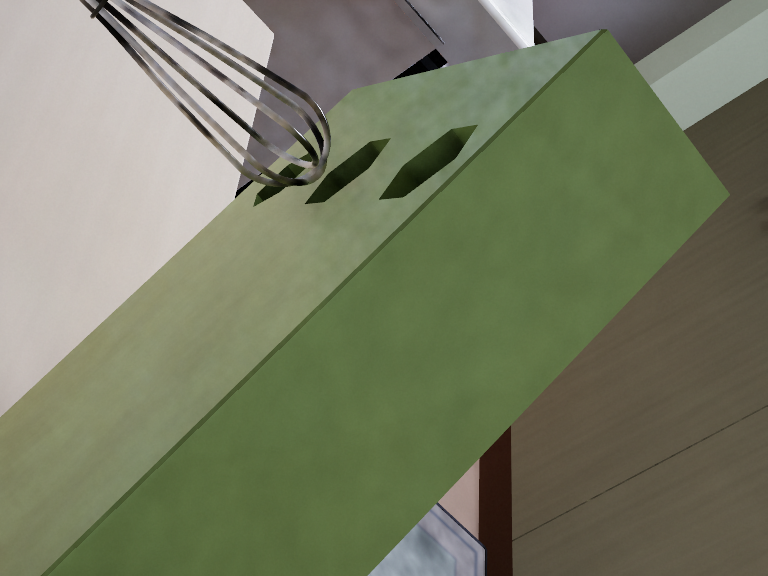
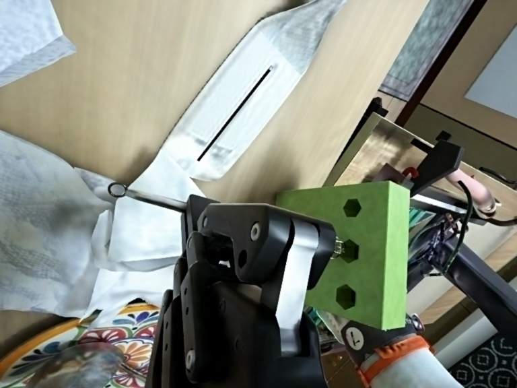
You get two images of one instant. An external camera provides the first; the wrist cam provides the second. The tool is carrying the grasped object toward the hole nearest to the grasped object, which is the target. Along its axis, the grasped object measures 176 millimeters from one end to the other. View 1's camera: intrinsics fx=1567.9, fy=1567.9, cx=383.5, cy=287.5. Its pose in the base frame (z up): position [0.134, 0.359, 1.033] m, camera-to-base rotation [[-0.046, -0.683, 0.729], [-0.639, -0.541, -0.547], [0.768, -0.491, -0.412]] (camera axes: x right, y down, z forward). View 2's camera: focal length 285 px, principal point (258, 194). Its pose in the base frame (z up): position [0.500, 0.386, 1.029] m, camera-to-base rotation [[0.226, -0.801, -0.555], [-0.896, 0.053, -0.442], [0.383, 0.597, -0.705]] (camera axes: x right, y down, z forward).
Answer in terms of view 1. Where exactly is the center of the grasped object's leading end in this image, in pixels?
(323, 173)
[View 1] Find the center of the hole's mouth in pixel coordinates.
(347, 171)
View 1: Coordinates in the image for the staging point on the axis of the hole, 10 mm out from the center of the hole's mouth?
(312, 128)
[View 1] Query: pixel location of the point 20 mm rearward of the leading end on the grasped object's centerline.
(235, 102)
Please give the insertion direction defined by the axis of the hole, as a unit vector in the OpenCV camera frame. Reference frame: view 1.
[0.62, 0.73, 0.28]
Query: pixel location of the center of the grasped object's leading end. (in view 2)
(343, 249)
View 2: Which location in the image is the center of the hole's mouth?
(348, 251)
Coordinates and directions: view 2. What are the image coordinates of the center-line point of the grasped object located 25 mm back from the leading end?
(319, 243)
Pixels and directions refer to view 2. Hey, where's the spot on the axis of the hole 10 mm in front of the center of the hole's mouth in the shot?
(341, 250)
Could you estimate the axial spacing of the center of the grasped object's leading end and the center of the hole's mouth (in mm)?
2.6
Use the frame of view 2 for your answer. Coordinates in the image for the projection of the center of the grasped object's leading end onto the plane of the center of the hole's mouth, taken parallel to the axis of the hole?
(345, 249)
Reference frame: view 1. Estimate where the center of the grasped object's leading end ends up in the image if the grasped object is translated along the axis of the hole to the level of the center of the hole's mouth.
(332, 184)
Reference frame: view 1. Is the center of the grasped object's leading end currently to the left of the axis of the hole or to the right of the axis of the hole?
Left
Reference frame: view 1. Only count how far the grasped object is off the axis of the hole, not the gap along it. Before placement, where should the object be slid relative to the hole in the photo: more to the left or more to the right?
It should be slid more to the right.
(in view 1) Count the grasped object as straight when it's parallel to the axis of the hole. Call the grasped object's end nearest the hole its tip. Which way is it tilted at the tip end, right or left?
right
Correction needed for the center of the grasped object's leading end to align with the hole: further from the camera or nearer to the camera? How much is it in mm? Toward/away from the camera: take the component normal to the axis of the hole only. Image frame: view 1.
0.4 mm further
